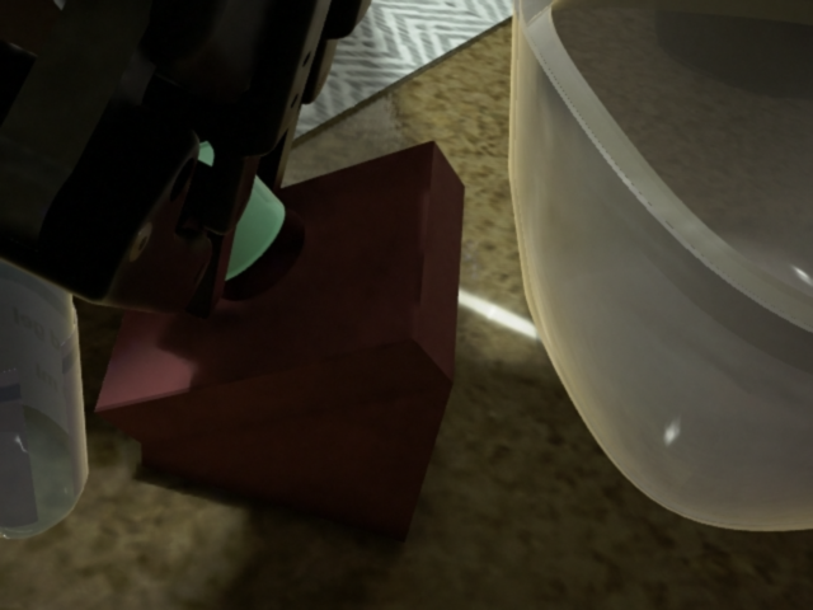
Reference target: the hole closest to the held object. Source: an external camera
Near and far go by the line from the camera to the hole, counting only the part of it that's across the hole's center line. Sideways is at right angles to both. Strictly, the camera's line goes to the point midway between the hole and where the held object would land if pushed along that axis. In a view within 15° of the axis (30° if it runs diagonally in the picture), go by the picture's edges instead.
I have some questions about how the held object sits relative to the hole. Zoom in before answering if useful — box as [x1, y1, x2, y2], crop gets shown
[150, 120, 360, 330]
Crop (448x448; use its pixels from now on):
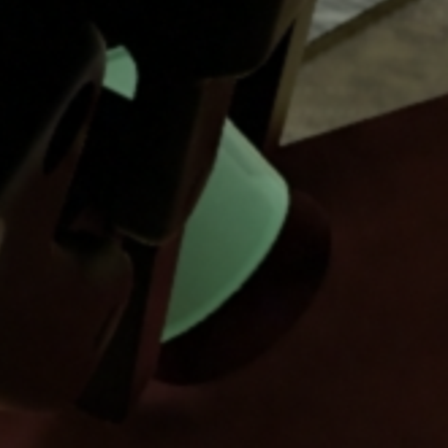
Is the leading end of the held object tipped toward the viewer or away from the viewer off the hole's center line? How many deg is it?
toward, 12.5 degrees
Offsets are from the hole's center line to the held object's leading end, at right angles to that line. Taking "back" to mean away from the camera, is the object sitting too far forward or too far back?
too far forward
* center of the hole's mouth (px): (228, 284)
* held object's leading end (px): (200, 261)
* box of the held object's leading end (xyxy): [112, 175, 291, 350]
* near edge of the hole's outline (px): (281, 337)
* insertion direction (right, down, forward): [0.46, 0.54, 0.70]
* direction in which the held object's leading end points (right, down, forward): [0.57, 0.63, 0.53]
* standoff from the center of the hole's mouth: 7 mm
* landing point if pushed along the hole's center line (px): (238, 299)
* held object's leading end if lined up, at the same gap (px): (190, 245)
